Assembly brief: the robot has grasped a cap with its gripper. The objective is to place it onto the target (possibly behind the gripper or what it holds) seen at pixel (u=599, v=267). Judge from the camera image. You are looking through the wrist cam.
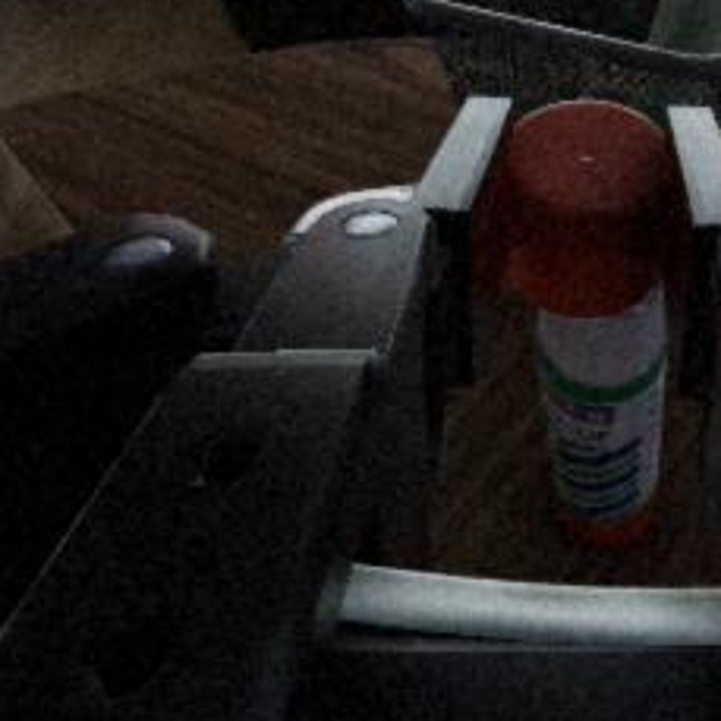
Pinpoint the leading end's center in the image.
(583, 248)

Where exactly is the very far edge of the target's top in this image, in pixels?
(596, 216)

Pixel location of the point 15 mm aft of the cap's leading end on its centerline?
(586, 184)

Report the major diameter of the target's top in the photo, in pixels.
131

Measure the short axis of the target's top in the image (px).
107

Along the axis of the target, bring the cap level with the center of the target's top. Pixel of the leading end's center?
(585, 293)

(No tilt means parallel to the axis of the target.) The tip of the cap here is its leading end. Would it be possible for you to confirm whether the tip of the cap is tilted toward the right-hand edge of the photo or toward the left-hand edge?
It is tilted toward the left-hand edge.

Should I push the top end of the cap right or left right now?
Left

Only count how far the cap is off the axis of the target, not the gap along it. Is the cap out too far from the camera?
No

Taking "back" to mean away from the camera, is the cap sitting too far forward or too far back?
too far forward

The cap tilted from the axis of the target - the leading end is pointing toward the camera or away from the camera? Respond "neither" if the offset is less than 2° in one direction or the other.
neither

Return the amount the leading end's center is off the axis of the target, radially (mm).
5.9
